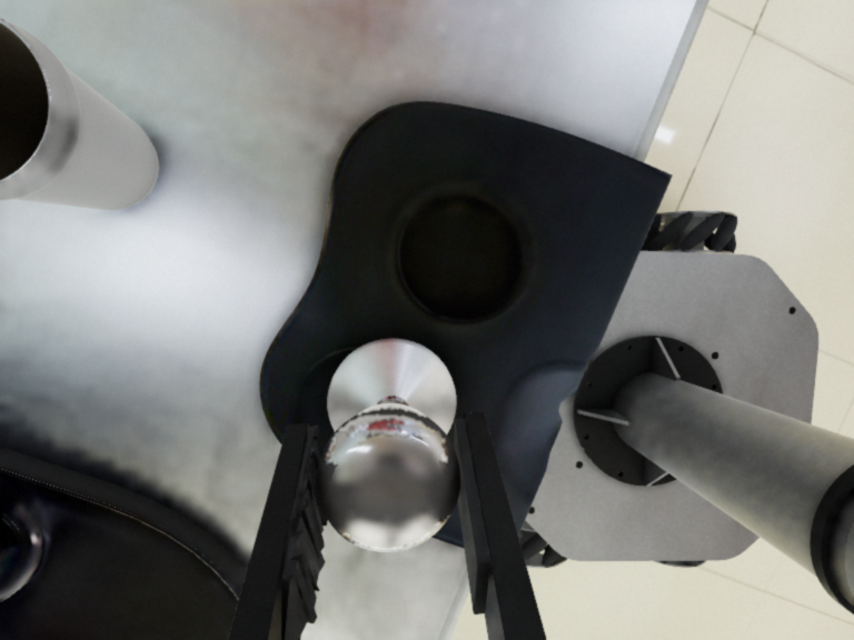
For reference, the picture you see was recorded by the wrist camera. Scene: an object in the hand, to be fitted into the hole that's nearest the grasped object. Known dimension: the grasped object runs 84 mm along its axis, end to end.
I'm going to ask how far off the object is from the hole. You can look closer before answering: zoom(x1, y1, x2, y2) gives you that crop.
zoom(230, 180, 620, 570)
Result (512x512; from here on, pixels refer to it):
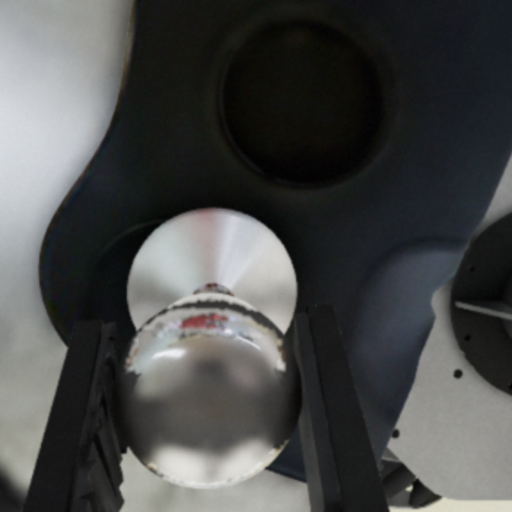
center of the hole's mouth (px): [171, 308]
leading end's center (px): [213, 288]
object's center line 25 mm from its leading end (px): [211, 314]
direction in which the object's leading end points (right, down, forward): [-0.06, -0.15, 0.99]
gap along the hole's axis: 11.2 mm
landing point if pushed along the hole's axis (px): [213, 281]
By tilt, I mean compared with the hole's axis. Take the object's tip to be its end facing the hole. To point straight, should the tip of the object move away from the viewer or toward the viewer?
away
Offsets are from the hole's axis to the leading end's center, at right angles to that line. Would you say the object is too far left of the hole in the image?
No
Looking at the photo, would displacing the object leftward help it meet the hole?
Yes
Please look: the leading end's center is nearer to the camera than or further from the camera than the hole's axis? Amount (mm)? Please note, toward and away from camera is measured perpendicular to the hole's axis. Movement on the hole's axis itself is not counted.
nearer, 12.9 mm
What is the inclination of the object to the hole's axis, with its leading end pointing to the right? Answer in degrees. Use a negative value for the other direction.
-1
